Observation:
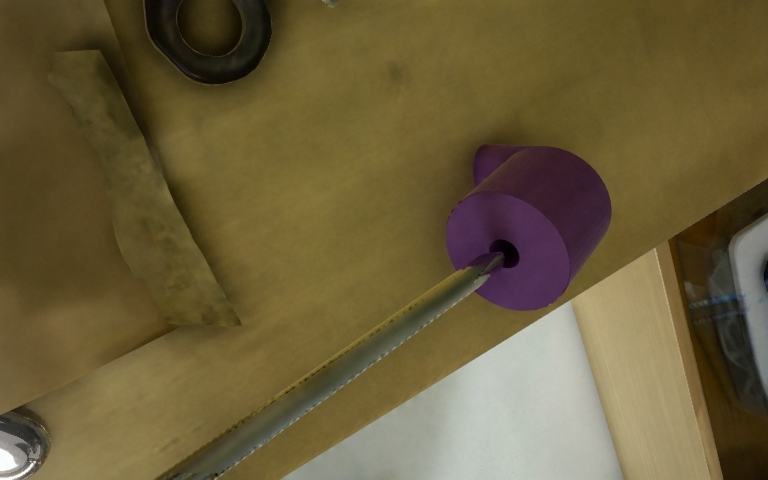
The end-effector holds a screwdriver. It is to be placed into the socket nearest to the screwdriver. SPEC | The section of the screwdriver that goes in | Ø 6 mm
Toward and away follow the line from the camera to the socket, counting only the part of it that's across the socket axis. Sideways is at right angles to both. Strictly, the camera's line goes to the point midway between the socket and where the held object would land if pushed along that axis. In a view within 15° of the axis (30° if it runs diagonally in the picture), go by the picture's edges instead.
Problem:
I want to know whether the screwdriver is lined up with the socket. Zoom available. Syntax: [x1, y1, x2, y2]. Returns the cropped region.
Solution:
[420, 140, 570, 290]
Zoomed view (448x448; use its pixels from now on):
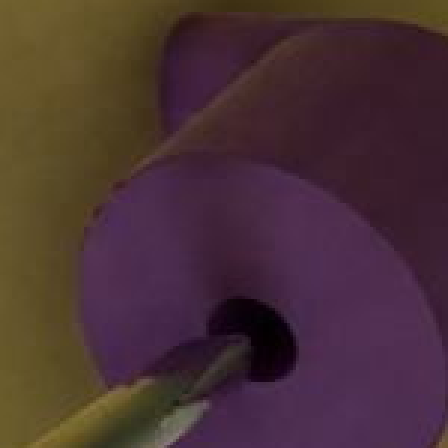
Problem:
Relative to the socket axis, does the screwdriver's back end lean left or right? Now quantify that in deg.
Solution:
left, 9°
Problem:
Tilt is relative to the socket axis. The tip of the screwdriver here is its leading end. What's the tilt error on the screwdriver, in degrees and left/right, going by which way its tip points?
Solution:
9° right
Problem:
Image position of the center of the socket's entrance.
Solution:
(251, 340)
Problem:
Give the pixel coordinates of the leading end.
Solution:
(243, 345)
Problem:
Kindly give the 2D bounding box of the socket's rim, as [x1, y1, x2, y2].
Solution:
[206, 297, 297, 383]
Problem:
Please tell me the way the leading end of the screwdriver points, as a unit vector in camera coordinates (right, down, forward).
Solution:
[0.70, -0.40, 0.59]
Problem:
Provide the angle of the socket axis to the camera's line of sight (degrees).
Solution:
41°
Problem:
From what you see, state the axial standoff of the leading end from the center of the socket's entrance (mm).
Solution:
1.5 mm
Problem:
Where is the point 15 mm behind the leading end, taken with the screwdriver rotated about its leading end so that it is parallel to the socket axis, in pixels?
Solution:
(158, 438)
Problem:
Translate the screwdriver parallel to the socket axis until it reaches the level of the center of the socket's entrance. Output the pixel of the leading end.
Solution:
(251, 336)
